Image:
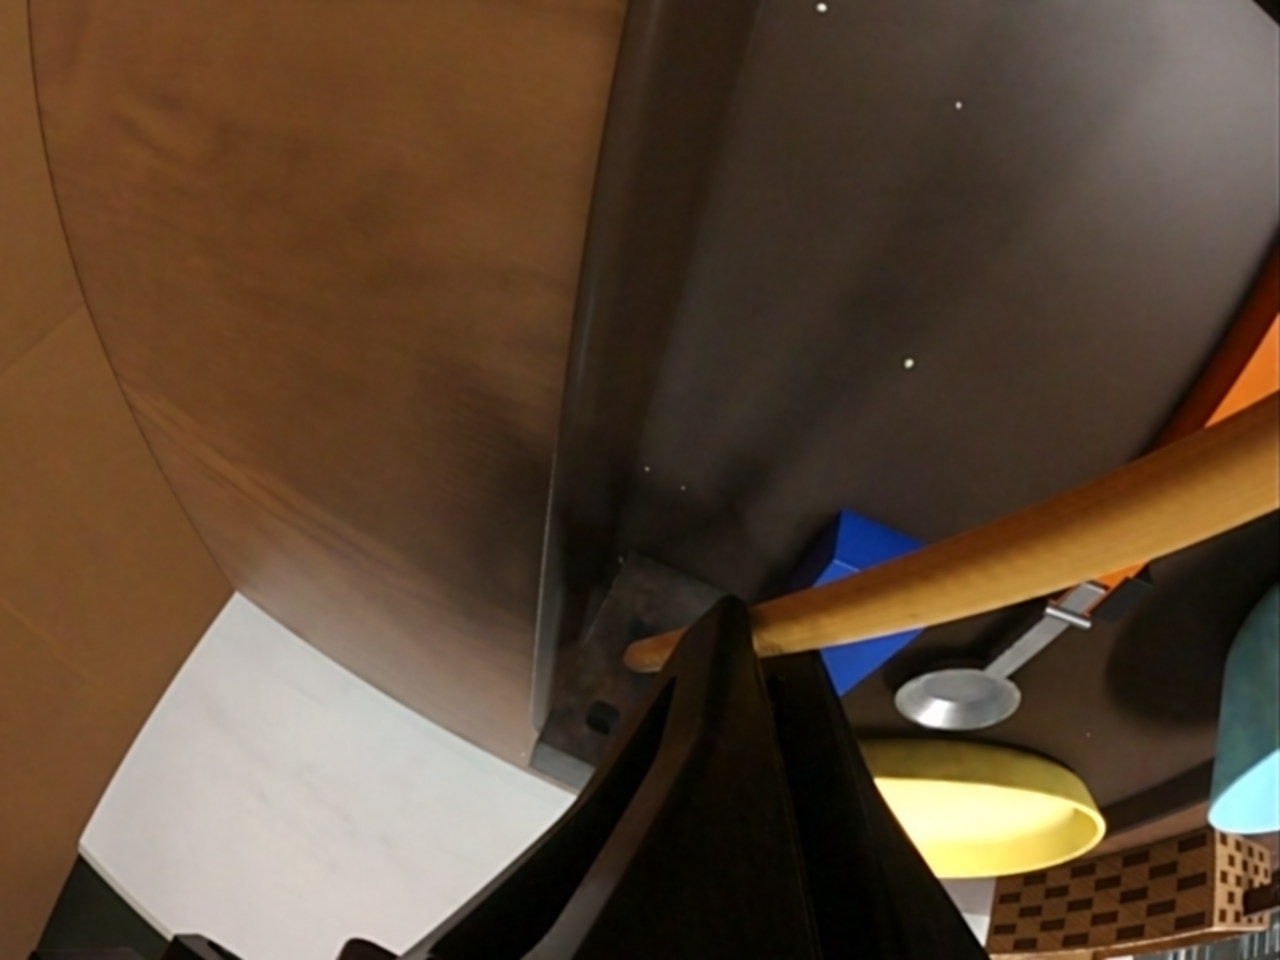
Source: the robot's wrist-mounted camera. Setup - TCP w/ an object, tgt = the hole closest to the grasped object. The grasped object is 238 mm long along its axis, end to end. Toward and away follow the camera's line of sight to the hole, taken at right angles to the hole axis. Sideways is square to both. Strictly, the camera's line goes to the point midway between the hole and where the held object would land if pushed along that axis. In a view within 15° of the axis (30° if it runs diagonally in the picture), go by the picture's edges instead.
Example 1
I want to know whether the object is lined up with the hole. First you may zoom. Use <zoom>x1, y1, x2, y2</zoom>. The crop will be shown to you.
<zoom>550, 580, 700, 730</zoom>
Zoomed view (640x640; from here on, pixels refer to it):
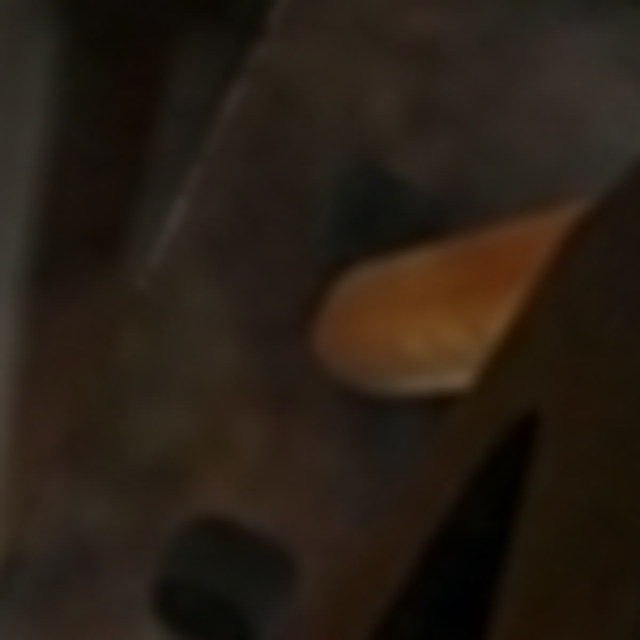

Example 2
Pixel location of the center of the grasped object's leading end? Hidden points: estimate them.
(369, 332)

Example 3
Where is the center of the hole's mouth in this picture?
(382, 230)

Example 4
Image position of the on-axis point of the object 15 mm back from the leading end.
(449, 316)

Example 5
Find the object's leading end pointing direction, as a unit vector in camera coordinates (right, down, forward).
[-0.29, 0.35, 0.89]

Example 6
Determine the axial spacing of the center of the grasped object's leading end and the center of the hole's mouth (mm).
2.2 mm

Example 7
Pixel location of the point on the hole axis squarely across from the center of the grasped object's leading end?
(390, 216)

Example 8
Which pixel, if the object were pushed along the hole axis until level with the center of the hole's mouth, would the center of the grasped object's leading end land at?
(361, 345)

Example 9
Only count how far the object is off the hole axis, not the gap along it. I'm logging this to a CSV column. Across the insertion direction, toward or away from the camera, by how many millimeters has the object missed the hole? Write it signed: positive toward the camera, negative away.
7.5

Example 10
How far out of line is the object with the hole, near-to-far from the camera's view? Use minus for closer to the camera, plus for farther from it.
-7.5 mm

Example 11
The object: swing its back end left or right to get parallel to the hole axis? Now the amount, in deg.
left, 12 deg

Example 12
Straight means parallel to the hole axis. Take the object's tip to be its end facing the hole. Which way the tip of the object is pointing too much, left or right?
It points too much to the left.

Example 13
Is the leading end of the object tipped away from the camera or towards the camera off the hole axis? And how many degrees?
away, 13 deg

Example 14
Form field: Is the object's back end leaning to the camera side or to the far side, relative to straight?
The back end leans 13° to the camera side.
